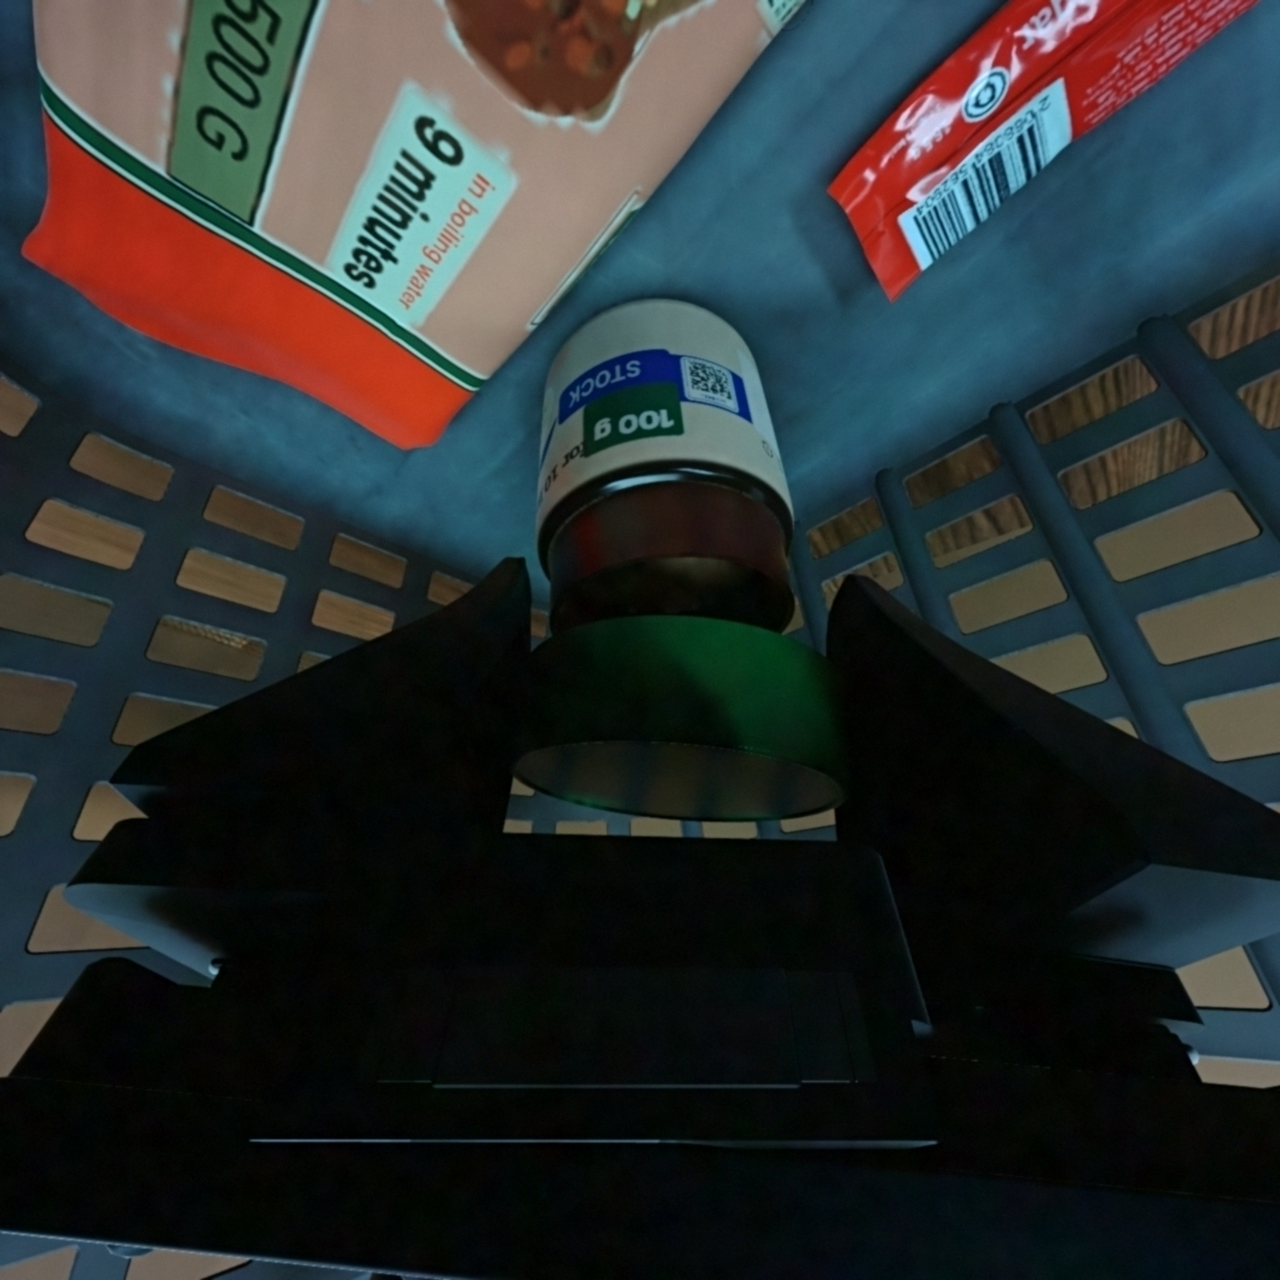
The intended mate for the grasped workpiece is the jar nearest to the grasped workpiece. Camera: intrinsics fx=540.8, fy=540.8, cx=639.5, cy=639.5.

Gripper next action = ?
Swing the grasped workpiece's rear end 8° right, pivoting on its leading end. Move the grasped workpiece 8.2 mm away from the camera. Then guide it straight on.
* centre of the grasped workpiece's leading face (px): (679, 693)
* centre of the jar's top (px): (671, 625)
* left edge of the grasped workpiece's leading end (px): (530, 686)
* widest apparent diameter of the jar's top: 247 px
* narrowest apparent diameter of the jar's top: 120 px
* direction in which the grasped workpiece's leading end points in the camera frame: [0.09, -0.88, 0.46]
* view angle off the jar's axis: 61°
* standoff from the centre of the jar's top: 21.0 mm
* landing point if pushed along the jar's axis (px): (672, 608)
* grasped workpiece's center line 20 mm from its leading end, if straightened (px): (688, 788)
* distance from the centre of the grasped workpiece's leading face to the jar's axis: 8.2 mm
